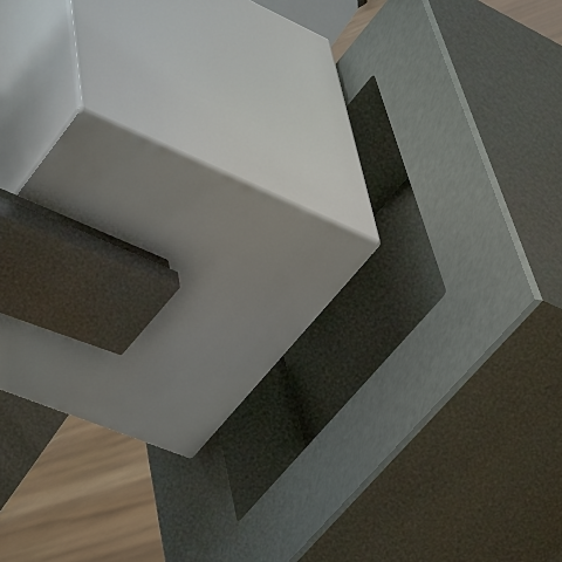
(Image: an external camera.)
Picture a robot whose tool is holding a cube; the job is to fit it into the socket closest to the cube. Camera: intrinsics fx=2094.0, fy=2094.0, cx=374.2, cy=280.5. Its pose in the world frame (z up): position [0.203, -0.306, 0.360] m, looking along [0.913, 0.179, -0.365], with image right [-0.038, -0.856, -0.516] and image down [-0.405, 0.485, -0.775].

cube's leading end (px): [262, 246]
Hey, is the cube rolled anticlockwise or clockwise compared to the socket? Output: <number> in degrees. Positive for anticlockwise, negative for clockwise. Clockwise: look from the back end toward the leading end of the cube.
-1
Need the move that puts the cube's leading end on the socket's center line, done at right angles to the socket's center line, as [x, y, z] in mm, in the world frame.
[-21.5, -6.5, -4.6]
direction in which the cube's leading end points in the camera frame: [0.79, 0.35, 0.50]
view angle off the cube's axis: 63°
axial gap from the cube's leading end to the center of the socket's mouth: 1.2 mm
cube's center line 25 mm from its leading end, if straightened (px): [160, 201]
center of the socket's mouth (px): [307, 293]
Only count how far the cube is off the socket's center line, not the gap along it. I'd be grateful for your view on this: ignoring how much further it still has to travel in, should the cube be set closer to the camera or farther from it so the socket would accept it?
closer
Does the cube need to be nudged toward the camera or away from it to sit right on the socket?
Toward it
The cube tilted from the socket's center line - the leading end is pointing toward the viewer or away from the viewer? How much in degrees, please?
1° toward
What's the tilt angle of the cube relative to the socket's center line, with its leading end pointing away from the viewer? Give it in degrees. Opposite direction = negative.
-1
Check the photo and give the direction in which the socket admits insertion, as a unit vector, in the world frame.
[0.31, -0.41, -0.86]
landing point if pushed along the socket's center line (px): [267, 248]
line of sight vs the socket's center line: 60°
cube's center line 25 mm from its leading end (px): [159, 201]
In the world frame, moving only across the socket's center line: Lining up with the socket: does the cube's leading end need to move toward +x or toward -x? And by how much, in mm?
21.5 mm -x
